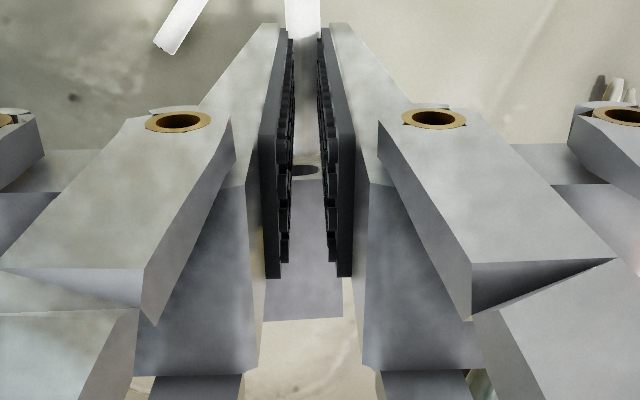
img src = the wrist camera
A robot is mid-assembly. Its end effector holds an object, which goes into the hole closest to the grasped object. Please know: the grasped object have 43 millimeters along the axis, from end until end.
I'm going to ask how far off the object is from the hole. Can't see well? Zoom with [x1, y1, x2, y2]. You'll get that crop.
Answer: [210, 30, 390, 210]
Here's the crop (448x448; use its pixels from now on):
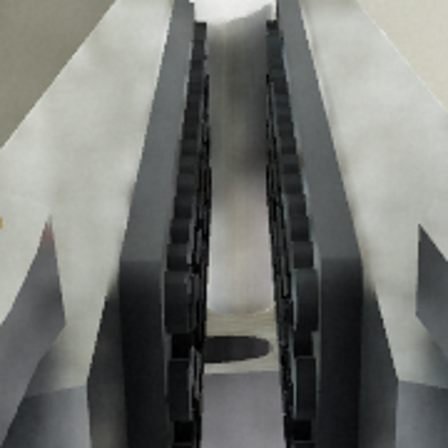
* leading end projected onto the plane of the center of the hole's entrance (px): x=243, y=331

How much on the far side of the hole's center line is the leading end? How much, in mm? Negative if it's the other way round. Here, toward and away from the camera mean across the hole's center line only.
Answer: 7.2

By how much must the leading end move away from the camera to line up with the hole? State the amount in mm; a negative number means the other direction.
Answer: -7.2
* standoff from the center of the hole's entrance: 3.2 mm
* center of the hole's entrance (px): x=207, y=349
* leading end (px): x=242, y=302

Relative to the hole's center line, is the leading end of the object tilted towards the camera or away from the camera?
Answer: away

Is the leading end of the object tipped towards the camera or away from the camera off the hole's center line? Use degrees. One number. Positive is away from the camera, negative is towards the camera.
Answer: 20

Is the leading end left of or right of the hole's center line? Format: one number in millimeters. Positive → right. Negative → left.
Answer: 3.8

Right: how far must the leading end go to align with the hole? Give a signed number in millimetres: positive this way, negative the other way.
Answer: -3.8
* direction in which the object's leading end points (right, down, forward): [0.01, 0.80, 0.60]
